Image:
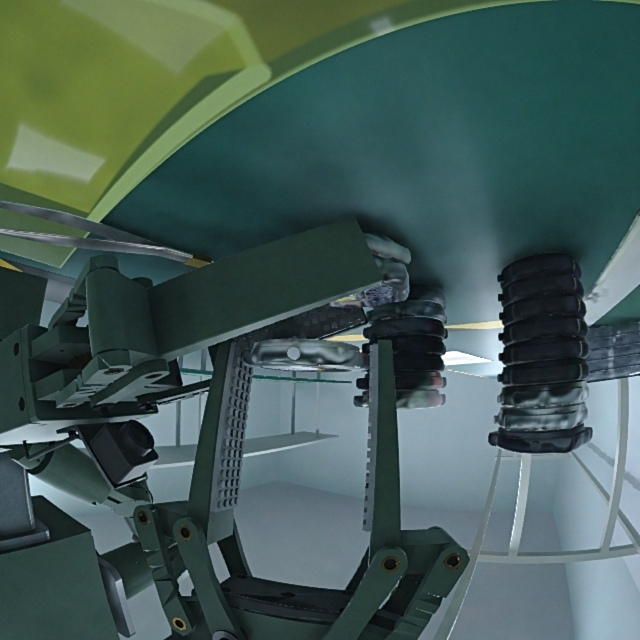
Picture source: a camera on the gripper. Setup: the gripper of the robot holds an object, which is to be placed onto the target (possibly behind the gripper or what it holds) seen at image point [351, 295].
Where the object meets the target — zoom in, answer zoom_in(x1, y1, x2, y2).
zoom_in(160, 170, 480, 490)
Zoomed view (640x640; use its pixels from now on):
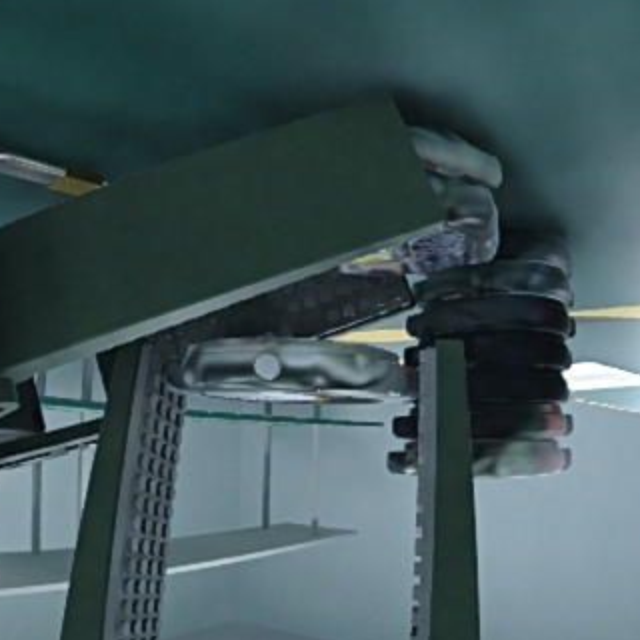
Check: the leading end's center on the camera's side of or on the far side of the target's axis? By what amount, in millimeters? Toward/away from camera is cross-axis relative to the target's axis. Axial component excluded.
Far side, 4 mm
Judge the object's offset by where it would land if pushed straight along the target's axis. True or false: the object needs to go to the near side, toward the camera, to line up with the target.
True
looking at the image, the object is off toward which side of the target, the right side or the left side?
the left side
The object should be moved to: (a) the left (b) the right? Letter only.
b
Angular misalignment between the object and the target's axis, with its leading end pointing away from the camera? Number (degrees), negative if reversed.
0
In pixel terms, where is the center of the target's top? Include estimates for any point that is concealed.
[383, 251]
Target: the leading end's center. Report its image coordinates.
[293, 352]
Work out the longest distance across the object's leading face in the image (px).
211 px
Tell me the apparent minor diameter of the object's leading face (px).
28 px
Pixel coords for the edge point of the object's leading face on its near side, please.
[285, 335]
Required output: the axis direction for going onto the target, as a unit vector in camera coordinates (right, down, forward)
[0.02, -0.98, 0.21]
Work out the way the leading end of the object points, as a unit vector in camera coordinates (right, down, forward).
[0.03, -0.98, 0.21]
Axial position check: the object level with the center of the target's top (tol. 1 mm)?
No
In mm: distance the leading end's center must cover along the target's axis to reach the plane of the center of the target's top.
20 mm
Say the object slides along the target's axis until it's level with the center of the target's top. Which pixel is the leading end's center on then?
[296, 255]
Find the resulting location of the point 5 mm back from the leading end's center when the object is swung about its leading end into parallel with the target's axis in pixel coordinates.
[292, 376]
